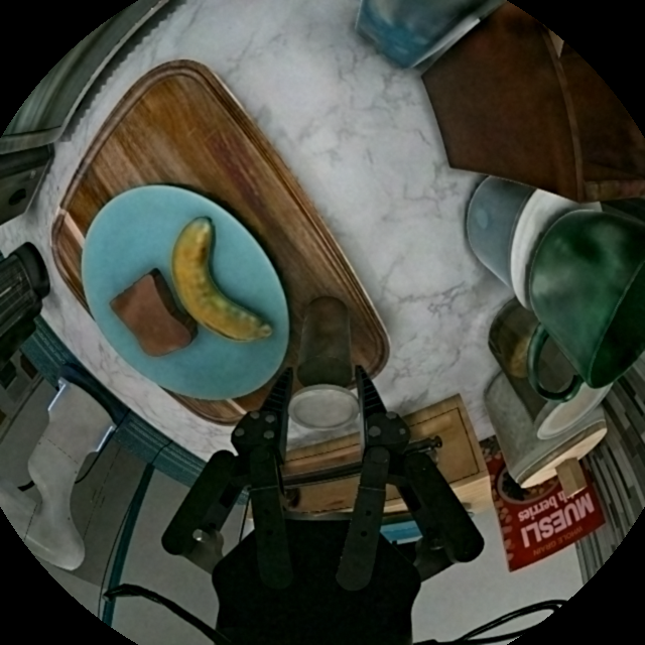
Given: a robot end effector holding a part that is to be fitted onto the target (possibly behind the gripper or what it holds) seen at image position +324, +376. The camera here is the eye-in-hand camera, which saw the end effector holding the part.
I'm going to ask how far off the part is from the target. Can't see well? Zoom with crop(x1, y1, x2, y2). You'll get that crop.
crop(260, 290, 400, 430)
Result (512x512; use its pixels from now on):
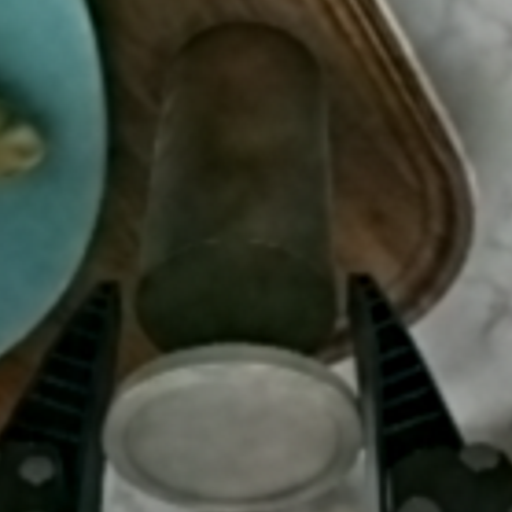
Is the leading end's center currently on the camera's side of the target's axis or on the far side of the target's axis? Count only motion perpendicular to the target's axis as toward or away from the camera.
camera's side
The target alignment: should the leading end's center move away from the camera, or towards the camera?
away
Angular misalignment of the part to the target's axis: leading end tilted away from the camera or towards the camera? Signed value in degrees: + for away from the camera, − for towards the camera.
0
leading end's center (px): (233, 424)
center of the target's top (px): (235, 315)
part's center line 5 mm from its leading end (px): (233, 449)
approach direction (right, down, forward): [0.03, -0.57, 0.82]
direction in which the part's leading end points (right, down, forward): [0.01, -0.58, 0.82]
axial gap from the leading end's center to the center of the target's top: 29.2 mm
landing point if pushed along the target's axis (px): (238, 298)
